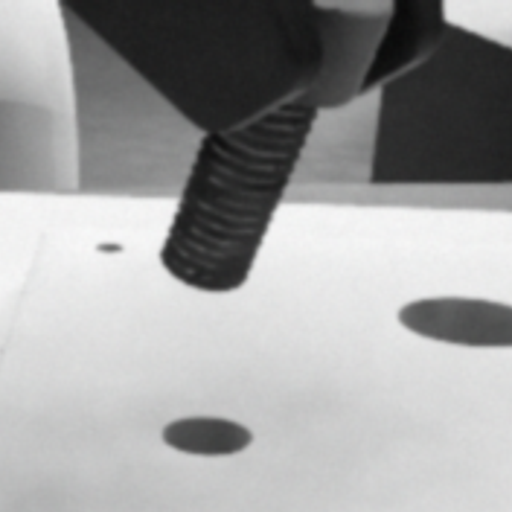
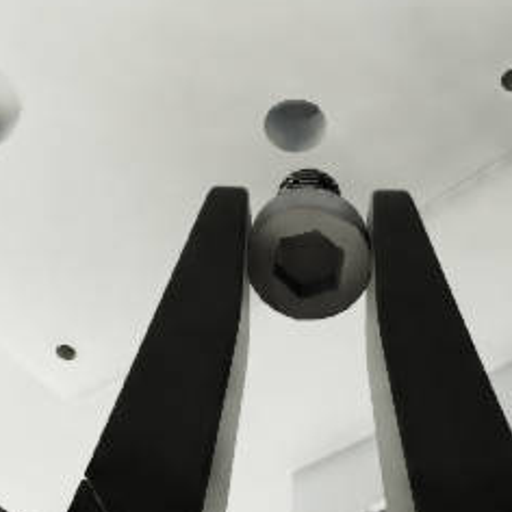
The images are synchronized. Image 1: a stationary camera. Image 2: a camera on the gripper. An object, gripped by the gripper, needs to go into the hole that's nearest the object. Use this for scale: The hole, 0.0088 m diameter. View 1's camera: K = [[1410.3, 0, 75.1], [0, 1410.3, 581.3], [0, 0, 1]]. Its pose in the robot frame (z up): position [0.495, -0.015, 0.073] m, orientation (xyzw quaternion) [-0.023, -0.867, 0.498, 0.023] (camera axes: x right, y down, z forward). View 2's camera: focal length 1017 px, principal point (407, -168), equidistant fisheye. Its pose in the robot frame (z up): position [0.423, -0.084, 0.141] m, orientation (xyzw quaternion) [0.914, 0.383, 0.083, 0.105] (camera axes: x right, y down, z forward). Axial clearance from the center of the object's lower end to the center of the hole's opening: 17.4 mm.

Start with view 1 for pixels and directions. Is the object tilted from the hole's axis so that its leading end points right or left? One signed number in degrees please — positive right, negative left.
-16

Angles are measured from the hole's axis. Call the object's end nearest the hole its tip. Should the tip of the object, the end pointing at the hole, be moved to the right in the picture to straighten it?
Yes

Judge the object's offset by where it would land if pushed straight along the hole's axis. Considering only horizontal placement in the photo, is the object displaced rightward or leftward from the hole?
It's displaced leftward.

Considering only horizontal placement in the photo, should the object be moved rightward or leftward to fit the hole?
It should be moved rightward.

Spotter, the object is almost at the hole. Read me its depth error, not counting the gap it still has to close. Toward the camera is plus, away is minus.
+1.5 mm

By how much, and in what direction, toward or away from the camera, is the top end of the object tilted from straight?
14° toward the camera

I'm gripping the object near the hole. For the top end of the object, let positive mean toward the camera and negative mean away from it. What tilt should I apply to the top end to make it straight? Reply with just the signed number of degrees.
-14

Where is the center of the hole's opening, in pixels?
(206, 434)

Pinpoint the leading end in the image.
(202, 268)

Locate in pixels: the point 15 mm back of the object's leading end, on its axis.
(260, 122)

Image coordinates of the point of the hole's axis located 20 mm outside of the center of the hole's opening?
(220, 236)

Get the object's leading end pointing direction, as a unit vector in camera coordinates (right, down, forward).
[-0.27, 0.67, 0.69]

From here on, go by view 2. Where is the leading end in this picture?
(308, 198)

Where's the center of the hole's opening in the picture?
(296, 126)

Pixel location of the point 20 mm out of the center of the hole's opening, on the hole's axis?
(292, 207)

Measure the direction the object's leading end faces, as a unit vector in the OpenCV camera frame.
[-0.10, 0.11, 0.99]

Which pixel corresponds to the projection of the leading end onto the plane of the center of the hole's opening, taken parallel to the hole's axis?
(310, 128)

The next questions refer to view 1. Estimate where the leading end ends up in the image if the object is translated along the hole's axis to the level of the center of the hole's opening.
(191, 440)

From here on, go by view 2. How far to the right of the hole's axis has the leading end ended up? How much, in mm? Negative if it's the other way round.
2.1

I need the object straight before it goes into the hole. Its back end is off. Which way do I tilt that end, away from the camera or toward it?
Away from the camera.
